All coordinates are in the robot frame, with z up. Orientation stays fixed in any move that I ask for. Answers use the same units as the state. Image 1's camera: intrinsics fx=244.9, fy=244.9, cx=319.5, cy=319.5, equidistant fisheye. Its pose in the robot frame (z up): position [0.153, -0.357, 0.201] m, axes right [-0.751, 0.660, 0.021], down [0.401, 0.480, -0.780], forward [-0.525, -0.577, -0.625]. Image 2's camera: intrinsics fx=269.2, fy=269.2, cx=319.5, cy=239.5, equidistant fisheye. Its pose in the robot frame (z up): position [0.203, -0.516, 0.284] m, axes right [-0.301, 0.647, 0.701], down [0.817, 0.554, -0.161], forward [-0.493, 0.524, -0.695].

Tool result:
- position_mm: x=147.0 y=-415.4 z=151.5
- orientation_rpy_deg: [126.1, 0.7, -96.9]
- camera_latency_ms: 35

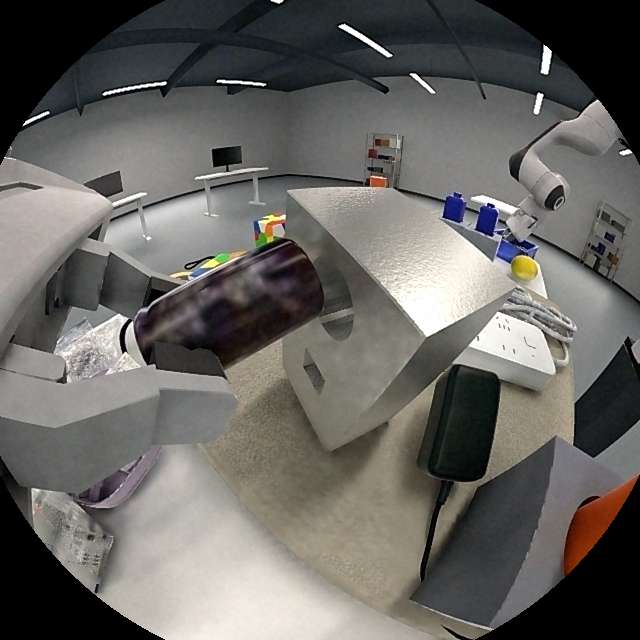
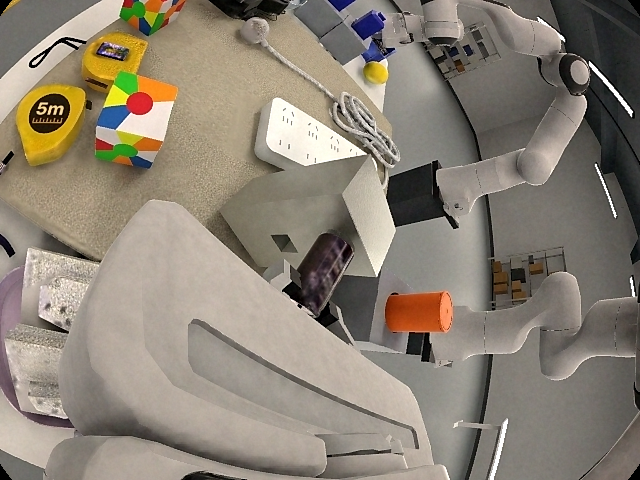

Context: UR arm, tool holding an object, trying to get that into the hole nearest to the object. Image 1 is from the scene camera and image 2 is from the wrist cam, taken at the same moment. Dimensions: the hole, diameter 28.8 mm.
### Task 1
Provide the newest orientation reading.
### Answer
[126.1, 0.7, -96.9]
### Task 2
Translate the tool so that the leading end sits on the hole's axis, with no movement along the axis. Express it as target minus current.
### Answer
x=1.1 y=4.6 z=-8.1
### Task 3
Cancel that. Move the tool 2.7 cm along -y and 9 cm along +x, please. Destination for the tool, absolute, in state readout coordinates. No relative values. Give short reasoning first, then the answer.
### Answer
Now at x=147.0 y=-415.4 z=151.5
Move by x=90.0 y=-27.0 z=0.0
x: 147.0 + 90.0 = 237.0
y: -415.4 - 27.0 = -442.4
z: 151.5 + 0.0 = 151.5
So: x=237.0 y=-442.4 z=151.5
